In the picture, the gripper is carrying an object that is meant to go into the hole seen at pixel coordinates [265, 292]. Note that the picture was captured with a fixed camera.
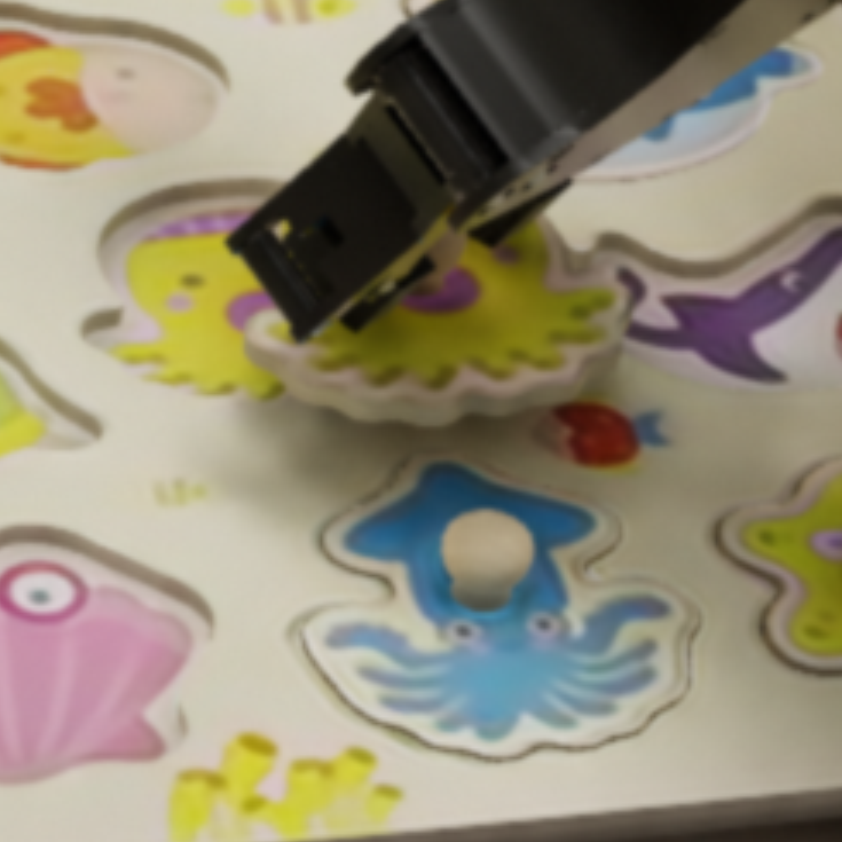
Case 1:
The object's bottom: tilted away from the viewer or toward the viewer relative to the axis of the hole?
away
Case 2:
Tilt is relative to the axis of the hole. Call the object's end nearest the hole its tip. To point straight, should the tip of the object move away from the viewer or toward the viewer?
toward
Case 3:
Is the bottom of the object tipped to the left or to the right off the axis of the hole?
left
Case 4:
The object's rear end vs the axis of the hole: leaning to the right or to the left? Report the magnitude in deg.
2 deg right
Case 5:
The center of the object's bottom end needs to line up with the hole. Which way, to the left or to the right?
left
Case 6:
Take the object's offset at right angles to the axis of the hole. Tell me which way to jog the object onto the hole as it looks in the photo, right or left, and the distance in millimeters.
Left, 24.8 millimeters
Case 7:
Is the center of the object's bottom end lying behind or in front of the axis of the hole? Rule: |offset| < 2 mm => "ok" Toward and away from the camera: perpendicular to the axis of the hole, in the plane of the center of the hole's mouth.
in front
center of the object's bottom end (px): (426, 307)
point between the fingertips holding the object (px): (403, 234)
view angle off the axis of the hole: 54 deg
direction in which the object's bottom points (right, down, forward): [-0.07, 0.71, 0.70]
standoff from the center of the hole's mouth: 12.6 mm
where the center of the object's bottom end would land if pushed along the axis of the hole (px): (417, 374)
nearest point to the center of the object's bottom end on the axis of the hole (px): (271, 225)
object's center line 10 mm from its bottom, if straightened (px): (434, 253)
